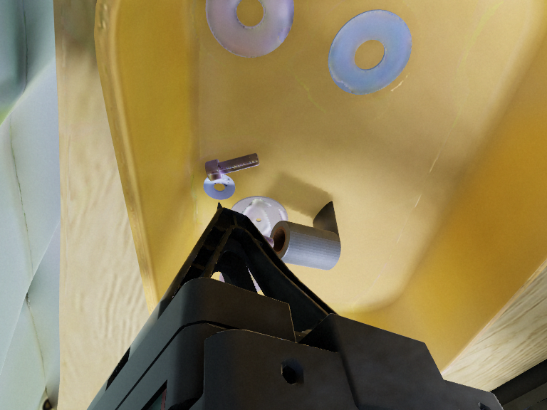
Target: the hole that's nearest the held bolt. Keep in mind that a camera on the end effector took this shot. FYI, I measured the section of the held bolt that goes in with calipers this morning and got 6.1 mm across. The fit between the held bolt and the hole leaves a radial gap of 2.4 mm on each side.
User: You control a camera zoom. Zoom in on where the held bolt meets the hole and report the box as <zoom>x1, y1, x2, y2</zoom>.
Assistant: <zoom>230, 190, 330, 290</zoom>
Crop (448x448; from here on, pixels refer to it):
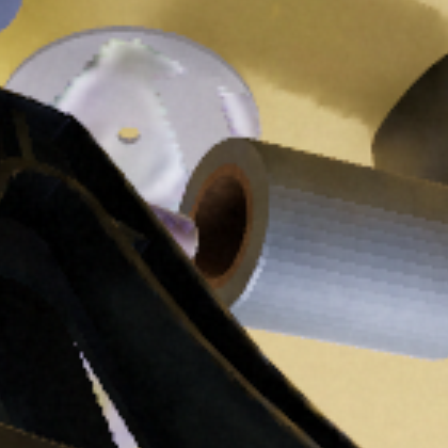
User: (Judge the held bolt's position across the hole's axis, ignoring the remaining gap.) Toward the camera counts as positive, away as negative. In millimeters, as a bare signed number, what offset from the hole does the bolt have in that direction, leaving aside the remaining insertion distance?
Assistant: 7
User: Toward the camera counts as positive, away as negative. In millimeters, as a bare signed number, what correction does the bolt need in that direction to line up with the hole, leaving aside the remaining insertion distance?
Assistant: -7
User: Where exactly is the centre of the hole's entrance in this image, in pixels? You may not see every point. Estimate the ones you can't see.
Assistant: (218, 226)
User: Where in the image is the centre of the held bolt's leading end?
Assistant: (183, 248)
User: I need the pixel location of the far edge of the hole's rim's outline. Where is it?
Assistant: (193, 221)
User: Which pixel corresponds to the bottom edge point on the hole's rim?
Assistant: (208, 279)
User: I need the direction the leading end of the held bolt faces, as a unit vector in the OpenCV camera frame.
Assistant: [0.83, 0.34, 0.45]
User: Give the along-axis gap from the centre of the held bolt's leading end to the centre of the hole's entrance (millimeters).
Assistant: 7
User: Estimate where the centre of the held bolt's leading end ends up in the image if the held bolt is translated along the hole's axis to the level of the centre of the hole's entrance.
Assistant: (245, 261)
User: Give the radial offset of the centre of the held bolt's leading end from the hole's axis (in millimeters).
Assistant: 7
